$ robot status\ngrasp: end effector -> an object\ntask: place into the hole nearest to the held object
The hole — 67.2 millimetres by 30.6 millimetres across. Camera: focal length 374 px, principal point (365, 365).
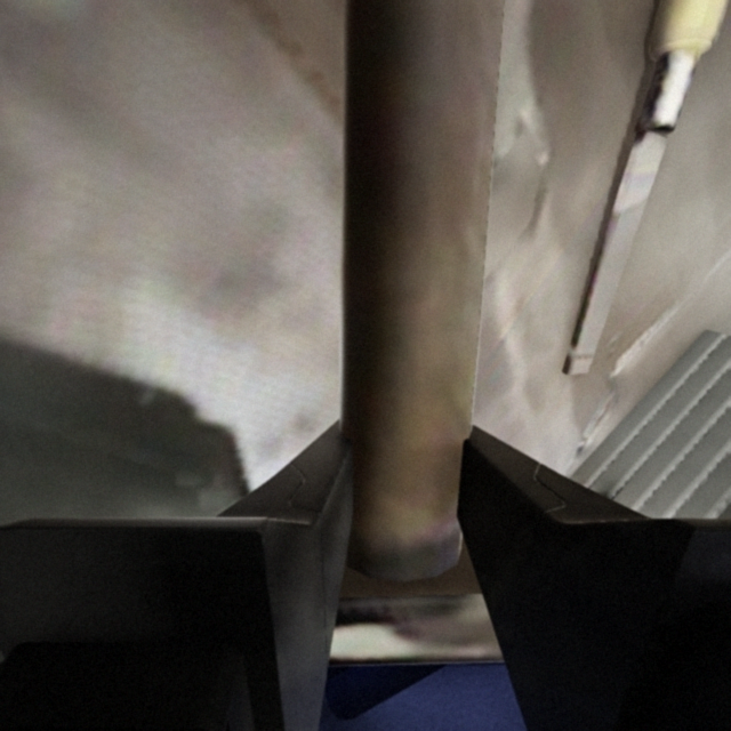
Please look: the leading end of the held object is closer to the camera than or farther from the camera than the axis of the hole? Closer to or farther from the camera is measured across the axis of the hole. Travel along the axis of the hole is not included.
closer

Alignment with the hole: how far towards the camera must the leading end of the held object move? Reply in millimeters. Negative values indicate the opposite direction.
-4

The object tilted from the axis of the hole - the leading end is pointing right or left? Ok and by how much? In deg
left, 1.2°

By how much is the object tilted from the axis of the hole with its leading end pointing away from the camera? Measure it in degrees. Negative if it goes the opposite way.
-0.8

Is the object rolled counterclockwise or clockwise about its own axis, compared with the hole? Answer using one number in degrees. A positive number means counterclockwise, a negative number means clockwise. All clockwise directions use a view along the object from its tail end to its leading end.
-23.4

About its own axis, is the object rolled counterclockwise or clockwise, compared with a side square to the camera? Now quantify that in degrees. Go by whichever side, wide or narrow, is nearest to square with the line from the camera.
counterclockwise, 10.9°

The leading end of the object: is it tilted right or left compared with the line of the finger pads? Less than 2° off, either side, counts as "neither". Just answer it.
neither
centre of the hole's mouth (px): (419, 615)
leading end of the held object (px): (417, 622)
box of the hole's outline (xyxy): [302, 544, 538, 728]
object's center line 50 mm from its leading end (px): (423, 481)
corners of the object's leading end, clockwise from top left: (321, 588), (501, 583), (535, 664), (312, 670)
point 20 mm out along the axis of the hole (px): (420, 567)
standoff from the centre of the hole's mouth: 3 mm
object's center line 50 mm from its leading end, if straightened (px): (419, 482)
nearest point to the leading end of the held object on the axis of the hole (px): (419, 609)
